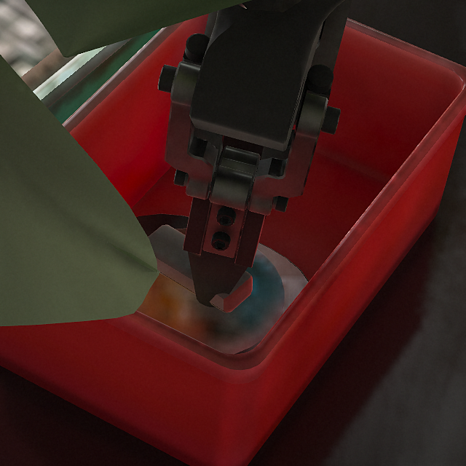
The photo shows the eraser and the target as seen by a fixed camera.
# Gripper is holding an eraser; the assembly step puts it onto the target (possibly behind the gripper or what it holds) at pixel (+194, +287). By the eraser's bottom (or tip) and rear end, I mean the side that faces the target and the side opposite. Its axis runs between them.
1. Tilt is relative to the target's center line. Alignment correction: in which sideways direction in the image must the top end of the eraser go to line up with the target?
Right
